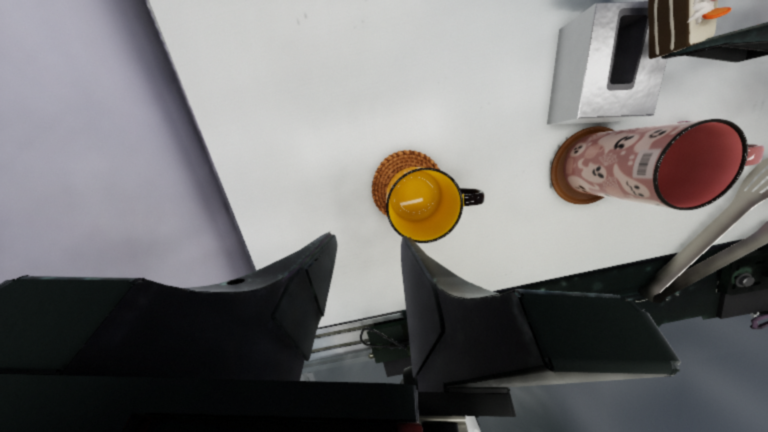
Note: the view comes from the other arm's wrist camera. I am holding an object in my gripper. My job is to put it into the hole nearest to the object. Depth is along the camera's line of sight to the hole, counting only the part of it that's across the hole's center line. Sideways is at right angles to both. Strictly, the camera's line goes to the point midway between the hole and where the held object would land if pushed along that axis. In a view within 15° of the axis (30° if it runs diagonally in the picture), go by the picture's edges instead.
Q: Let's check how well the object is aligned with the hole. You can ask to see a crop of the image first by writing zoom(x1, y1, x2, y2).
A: zoom(580, 0, 740, 160)
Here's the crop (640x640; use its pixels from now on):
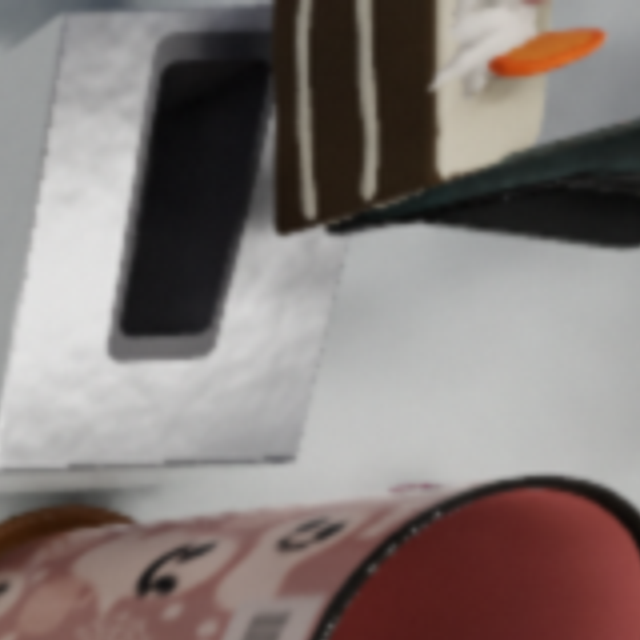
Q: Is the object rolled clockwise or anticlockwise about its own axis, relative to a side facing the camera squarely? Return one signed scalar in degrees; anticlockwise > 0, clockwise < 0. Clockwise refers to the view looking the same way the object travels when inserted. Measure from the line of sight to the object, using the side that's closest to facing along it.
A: -8.4
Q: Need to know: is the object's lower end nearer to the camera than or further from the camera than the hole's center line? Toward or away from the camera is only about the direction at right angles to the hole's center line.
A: Further
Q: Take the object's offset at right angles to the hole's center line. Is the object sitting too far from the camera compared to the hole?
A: Yes
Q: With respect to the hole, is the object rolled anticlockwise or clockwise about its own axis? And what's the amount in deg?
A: 14.1° anticlockwise
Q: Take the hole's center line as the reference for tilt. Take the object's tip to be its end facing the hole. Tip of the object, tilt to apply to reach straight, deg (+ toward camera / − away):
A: 2.9°
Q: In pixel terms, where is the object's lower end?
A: (318, 88)
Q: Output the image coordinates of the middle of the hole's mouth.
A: (191, 202)
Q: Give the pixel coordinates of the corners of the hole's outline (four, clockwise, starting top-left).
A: (163, 61), (273, 57), (215, 334), (111, 338)
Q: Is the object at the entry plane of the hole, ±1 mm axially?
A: No
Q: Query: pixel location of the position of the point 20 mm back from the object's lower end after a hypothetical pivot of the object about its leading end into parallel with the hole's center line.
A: (419, 39)
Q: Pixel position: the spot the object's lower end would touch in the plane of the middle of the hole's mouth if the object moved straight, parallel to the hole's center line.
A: (214, 138)
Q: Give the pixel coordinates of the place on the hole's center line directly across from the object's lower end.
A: (290, 158)
